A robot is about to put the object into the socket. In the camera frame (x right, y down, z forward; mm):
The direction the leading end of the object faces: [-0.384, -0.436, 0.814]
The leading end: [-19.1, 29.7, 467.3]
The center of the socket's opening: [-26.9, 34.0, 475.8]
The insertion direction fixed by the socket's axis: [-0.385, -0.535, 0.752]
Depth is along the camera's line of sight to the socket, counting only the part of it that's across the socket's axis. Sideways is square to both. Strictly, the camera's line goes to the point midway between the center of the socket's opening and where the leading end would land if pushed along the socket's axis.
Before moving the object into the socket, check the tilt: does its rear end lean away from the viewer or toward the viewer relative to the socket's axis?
Toward
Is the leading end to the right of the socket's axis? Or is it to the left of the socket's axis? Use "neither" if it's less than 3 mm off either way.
Right
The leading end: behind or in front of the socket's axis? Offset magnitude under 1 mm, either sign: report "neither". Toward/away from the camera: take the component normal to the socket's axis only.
In front
